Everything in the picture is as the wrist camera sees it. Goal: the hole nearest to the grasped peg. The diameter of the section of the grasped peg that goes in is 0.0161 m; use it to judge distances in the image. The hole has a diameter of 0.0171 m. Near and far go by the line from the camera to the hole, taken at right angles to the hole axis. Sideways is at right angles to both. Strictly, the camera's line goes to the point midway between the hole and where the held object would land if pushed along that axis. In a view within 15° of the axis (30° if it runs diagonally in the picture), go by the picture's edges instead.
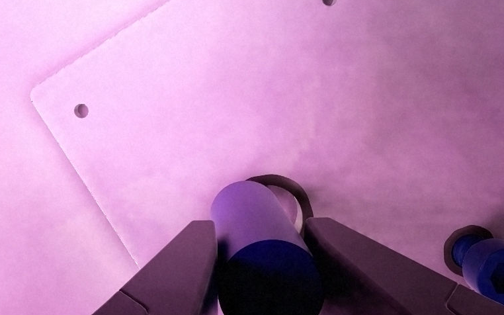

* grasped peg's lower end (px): (245, 215)
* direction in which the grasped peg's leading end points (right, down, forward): [0.02, -0.19, 0.98]
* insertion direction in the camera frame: [0.03, -0.20, 0.98]
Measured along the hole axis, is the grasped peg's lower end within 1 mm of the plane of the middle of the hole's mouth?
no
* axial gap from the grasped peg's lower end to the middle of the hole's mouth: 7.2 mm
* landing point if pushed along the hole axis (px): (242, 207)
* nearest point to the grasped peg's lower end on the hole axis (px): (270, 228)
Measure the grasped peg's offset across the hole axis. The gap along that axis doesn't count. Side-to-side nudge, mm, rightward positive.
4.2 mm
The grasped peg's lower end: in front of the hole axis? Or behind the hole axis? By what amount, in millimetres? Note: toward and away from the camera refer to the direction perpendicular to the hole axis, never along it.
5.0 mm in front
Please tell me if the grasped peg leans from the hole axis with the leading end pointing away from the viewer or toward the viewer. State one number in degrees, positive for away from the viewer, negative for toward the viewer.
0
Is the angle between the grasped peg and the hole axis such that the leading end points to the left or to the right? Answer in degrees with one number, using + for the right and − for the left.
0
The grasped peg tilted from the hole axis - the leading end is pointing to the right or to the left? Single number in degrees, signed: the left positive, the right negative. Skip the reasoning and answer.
0
